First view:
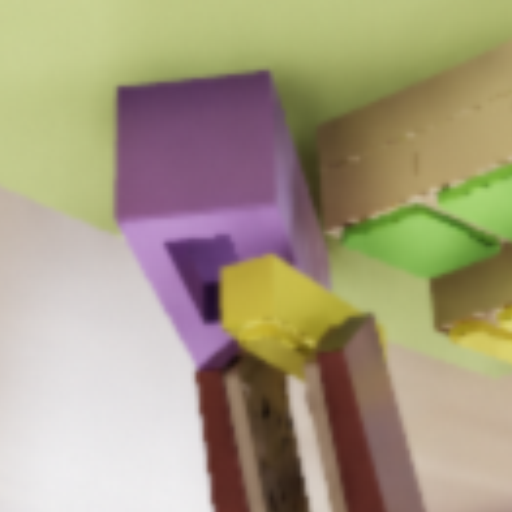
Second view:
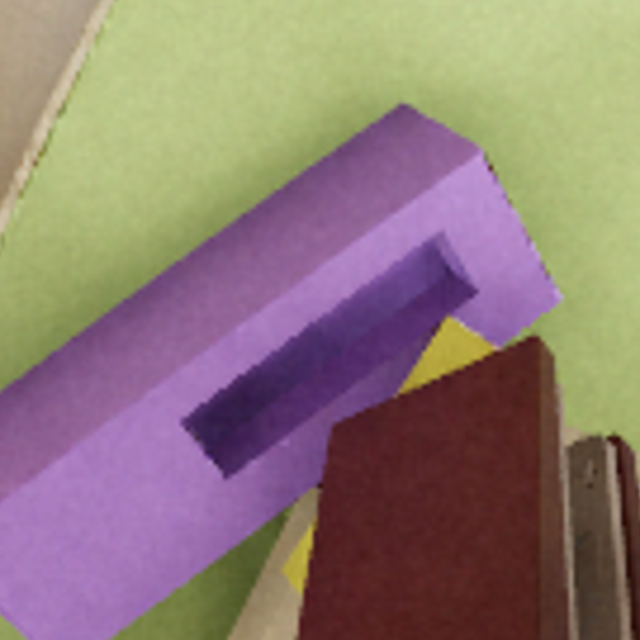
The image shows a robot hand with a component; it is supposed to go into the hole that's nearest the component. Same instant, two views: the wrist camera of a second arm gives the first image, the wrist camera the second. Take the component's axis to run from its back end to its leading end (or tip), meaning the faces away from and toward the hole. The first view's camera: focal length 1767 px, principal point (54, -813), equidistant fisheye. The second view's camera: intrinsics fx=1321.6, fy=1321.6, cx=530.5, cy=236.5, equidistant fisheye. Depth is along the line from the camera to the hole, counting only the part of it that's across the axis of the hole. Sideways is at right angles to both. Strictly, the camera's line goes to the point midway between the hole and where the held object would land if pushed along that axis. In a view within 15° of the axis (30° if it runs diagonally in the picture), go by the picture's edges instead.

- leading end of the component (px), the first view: (305, 299)
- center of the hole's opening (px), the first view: (215, 282)
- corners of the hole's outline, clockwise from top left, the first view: (162, 241), (228, 235), (264, 318), (204, 324)
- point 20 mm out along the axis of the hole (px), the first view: (218, 411)
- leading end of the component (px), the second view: (391, 459)
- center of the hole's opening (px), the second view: (332, 355)
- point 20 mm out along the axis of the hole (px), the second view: (411, 443)
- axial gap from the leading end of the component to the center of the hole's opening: 3.6 mm
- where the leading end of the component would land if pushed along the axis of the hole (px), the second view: (377, 444)
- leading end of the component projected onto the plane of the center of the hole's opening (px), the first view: (304, 276)

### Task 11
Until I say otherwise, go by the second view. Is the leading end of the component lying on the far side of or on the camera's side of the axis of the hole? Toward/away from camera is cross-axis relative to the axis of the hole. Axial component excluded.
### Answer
far side

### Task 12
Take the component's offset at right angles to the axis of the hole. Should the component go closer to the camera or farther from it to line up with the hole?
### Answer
Closer

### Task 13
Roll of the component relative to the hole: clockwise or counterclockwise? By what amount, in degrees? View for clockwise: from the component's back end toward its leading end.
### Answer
counterclockwise, 22.2°

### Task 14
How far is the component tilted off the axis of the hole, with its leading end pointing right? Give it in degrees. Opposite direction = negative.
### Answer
-2.9

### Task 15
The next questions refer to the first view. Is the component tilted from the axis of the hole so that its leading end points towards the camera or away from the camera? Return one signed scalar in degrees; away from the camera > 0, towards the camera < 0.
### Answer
2.9

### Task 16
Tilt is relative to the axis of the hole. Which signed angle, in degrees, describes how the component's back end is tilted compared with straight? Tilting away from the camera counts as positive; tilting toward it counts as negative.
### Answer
-2.9°
